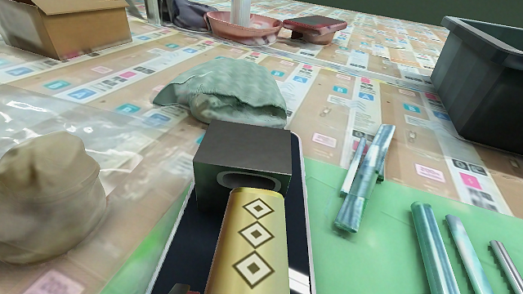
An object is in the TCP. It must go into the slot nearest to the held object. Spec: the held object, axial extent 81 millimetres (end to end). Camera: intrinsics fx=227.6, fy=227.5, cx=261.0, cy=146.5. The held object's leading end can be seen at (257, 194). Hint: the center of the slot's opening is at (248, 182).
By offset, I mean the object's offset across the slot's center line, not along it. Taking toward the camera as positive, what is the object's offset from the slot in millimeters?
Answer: 6.0 mm

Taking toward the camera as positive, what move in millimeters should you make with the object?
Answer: -6.0 mm

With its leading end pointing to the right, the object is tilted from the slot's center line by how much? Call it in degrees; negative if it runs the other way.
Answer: -1

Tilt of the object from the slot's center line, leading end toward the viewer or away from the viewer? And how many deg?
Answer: away, 11°

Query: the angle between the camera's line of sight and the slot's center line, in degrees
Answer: 48°

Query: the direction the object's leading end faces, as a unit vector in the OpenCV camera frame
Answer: [0.05, -0.47, 0.88]

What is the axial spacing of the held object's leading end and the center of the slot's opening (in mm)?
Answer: 12.1 mm

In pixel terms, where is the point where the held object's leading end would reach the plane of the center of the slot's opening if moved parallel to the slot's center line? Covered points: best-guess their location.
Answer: (259, 175)
